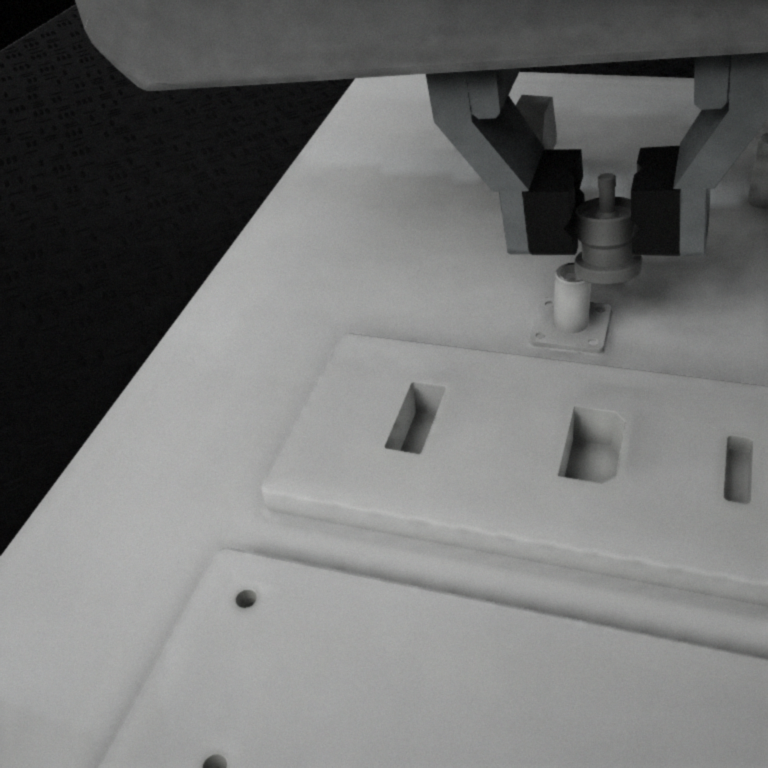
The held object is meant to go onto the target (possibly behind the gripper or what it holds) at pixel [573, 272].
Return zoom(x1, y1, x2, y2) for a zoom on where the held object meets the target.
zoom(510, 180, 720, 390)
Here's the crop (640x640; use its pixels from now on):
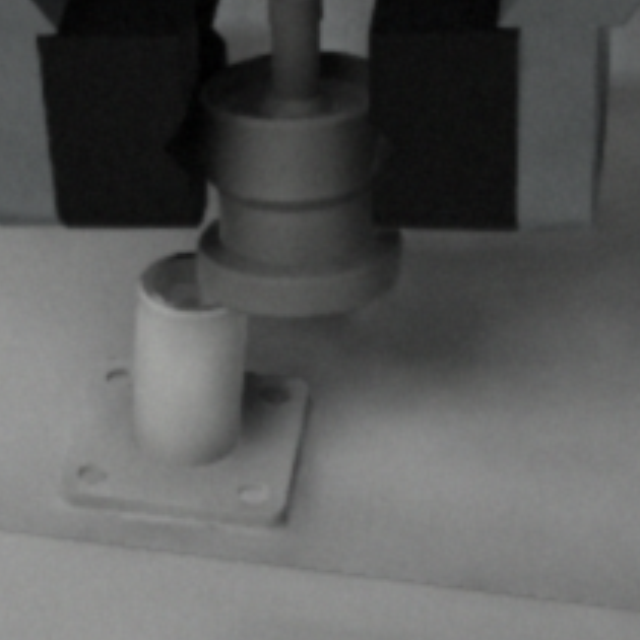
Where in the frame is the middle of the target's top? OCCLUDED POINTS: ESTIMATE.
(193, 281)
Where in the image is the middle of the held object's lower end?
(299, 277)
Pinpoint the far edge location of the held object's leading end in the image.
(302, 234)
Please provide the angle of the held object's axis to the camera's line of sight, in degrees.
64 degrees
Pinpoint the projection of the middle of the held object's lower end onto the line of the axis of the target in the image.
(195, 239)
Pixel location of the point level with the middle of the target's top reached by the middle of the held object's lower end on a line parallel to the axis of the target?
(296, 319)
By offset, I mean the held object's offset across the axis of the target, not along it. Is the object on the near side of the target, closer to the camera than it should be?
Yes
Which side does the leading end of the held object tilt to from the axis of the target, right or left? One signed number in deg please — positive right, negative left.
+5
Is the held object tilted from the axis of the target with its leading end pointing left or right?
Right
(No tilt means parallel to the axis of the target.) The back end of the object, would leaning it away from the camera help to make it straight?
No
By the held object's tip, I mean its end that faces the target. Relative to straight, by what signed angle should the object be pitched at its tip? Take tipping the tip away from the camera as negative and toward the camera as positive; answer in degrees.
-10°
